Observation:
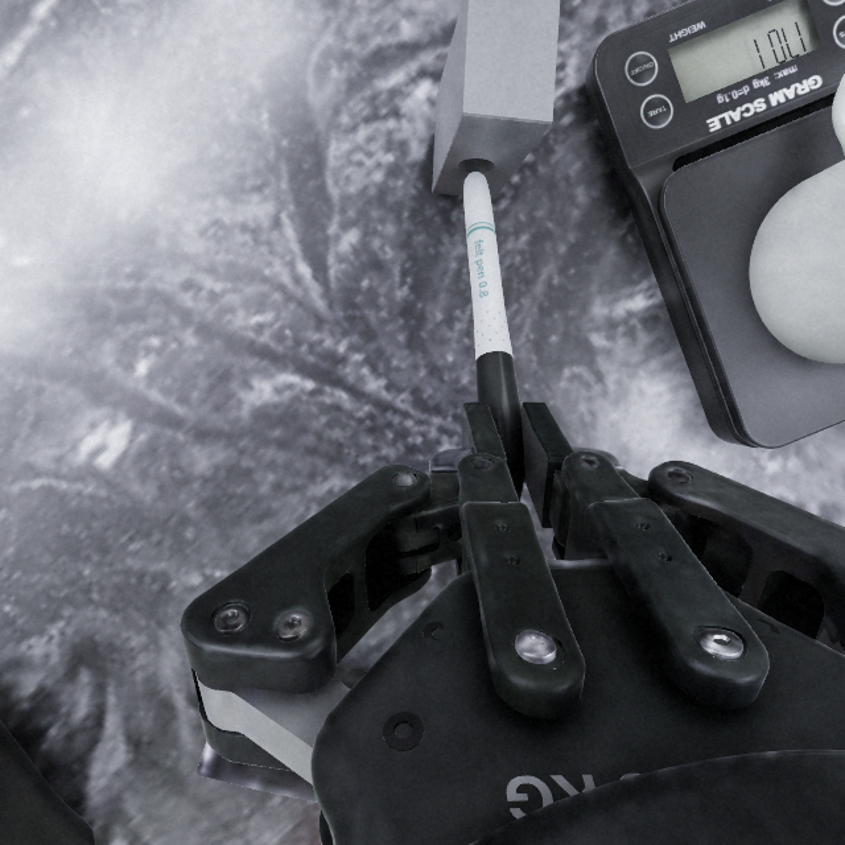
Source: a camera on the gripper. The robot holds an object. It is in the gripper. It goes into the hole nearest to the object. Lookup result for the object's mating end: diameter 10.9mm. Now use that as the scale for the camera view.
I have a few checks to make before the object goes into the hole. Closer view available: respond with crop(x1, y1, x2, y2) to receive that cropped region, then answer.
crop(410, 130, 550, 270)
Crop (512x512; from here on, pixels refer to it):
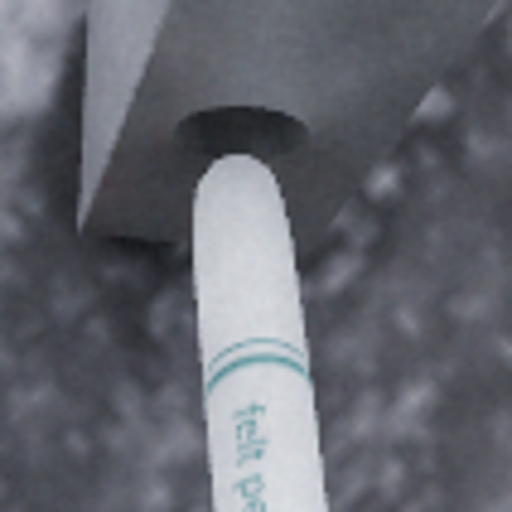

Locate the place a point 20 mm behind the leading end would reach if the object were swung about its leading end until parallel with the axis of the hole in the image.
[224, 361]

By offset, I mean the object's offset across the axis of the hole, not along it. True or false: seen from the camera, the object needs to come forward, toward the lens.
True

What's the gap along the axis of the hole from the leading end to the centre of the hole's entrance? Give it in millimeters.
3.3 mm

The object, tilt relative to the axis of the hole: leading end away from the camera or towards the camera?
away

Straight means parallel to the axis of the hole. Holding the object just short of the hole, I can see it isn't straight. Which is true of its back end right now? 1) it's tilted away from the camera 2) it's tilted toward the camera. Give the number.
2

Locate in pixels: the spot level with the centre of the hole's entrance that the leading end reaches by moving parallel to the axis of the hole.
[236, 143]

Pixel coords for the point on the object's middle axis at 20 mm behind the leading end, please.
[249, 308]

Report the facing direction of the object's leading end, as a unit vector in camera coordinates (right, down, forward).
[-0.04, -0.90, 0.43]

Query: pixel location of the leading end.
[234, 174]

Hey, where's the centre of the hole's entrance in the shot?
[240, 133]

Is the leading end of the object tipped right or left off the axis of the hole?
left

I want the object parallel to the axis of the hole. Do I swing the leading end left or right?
right
